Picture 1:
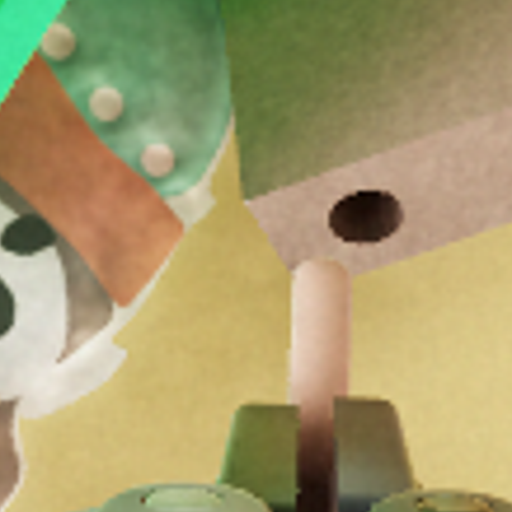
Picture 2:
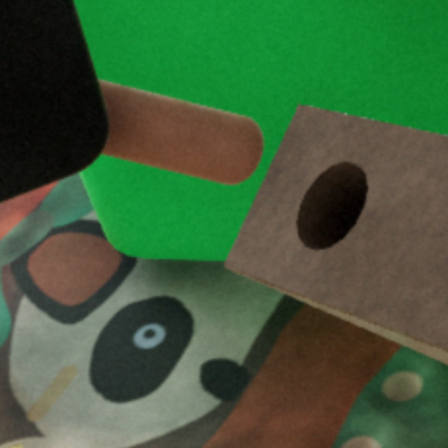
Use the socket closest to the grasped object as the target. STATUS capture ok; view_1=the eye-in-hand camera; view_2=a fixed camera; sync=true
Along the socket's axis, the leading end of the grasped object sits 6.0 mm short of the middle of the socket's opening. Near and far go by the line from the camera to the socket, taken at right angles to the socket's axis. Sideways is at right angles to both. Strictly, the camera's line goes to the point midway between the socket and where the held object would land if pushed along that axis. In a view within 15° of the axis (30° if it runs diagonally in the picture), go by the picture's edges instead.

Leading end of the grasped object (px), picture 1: [323, 264]
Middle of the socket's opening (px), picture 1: [366, 217]
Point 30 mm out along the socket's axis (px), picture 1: [407, 448]
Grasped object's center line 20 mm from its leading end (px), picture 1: [317, 445]
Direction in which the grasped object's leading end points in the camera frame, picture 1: [0.01, -0.91, 0.41]
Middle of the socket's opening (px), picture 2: [331, 205]
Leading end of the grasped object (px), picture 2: [254, 155]
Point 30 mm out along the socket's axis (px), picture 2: [54, 75]
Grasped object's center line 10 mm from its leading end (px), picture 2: [148, 129]
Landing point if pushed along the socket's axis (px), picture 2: [305, 179]
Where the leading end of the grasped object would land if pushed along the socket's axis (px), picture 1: [317, 223]
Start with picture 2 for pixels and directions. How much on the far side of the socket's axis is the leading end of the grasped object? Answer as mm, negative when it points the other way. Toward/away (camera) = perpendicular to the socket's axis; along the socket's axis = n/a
5.0
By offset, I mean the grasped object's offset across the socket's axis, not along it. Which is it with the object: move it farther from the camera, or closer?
Move it closer to the camera, 5.0 mm.
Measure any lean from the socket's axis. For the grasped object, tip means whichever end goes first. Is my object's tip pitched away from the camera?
No.
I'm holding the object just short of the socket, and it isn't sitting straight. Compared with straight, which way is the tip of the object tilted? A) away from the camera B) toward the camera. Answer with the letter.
B
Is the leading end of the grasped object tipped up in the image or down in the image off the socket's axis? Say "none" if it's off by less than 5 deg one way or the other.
Up
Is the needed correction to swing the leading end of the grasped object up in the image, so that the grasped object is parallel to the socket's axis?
No
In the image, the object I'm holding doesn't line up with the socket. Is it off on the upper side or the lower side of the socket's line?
upper
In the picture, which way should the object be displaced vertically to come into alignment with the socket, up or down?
Down
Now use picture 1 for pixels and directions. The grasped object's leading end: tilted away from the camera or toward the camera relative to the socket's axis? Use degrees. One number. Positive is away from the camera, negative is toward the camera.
-12
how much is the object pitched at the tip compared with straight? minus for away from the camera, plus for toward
+12°
